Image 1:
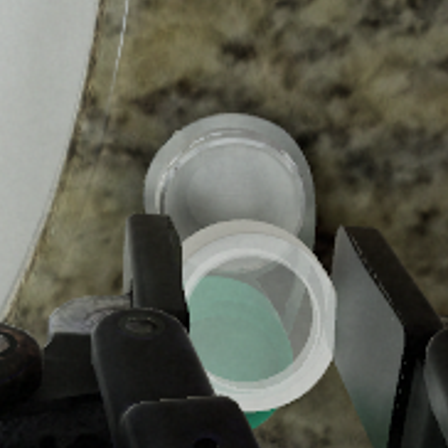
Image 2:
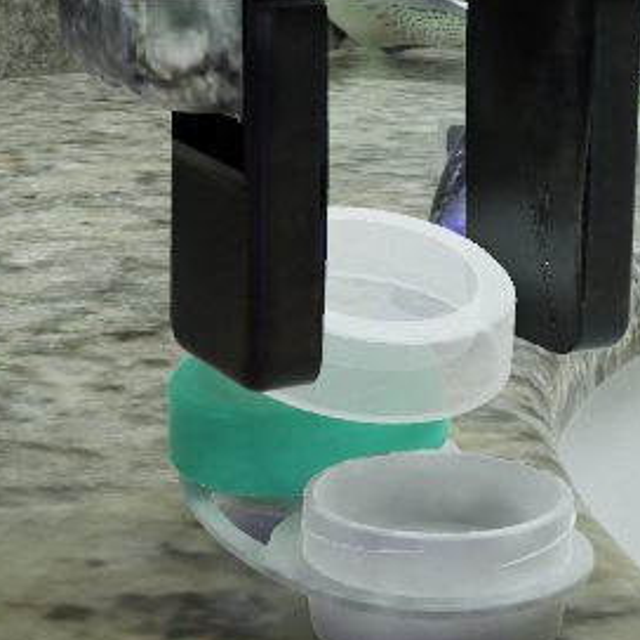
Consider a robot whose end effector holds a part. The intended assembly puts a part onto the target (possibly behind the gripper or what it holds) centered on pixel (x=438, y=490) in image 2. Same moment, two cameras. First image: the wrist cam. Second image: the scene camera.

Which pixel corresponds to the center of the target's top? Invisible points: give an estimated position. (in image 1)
(232, 207)
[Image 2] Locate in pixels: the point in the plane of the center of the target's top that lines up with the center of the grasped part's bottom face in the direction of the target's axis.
(358, 453)
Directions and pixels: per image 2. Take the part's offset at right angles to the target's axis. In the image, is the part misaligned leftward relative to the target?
Yes
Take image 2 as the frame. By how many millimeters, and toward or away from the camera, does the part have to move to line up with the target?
12 mm toward the camera.
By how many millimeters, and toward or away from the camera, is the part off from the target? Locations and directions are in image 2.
12 mm away from the camera.
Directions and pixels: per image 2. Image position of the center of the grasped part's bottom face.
(359, 344)
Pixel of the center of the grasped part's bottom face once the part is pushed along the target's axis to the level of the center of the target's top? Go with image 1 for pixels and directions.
(232, 279)
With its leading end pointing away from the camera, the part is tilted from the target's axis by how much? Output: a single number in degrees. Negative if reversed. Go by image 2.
+13
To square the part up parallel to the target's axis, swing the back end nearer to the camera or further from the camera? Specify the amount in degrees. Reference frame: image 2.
further, 13°
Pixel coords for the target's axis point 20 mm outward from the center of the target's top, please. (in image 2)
(441, 294)
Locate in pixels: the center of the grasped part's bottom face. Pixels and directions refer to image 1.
(241, 310)
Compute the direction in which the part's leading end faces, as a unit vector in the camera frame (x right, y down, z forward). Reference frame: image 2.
[-0.16, 0.91, 0.38]
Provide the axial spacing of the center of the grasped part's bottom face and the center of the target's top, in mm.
12 mm
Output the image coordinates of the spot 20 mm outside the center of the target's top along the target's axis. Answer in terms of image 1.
(250, 256)
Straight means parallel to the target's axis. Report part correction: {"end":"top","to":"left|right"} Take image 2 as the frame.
{"end":"top","to":"left"}
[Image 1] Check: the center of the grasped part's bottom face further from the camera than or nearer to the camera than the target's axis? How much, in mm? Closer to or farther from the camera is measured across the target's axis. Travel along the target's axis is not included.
further, 14 mm
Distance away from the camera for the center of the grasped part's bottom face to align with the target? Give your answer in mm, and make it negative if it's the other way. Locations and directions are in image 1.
-14
